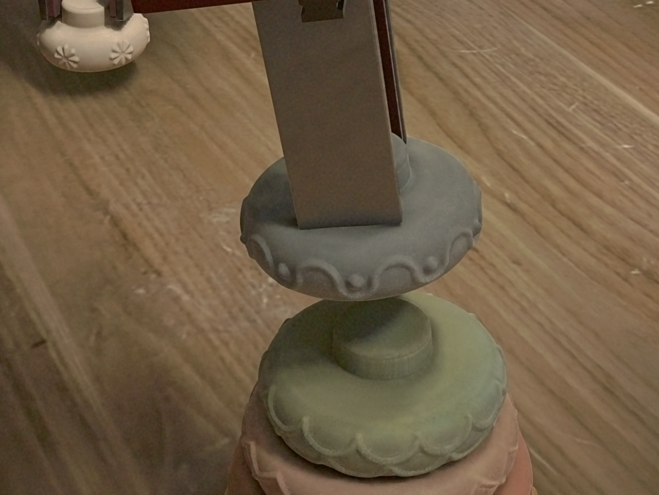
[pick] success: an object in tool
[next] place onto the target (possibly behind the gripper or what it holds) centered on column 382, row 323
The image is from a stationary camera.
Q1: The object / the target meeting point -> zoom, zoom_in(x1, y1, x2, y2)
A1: zoom_in(220, 100, 530, 410)
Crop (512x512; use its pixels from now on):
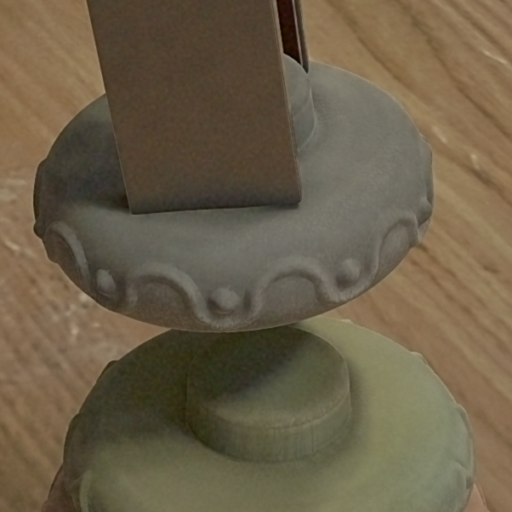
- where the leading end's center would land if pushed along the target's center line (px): (240, 348)
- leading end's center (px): (238, 232)
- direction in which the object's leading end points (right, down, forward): [0.10, 0.82, 0.56]
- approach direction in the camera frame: [0.03, 0.82, 0.57]
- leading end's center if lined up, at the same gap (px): (267, 252)
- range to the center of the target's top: 34.8 cm
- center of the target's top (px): (268, 368)

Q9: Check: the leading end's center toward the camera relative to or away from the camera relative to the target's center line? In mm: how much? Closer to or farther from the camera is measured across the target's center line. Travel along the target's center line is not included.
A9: 5.4 mm away

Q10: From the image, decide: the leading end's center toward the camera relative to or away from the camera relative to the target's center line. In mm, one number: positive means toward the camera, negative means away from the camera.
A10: -5.4
